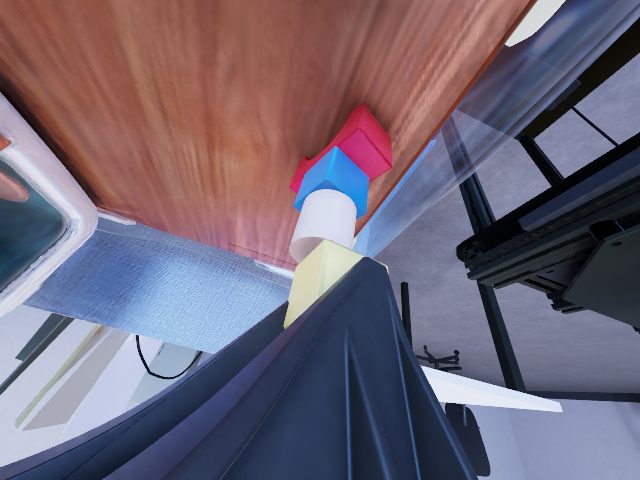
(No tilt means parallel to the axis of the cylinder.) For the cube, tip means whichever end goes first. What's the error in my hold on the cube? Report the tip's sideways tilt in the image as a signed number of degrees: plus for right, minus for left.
-3°

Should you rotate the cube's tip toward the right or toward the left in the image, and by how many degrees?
Toward the right, 3°

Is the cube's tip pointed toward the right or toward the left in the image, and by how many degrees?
Toward the left, 3°

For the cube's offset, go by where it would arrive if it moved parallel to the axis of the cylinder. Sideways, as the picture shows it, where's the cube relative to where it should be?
Too far right
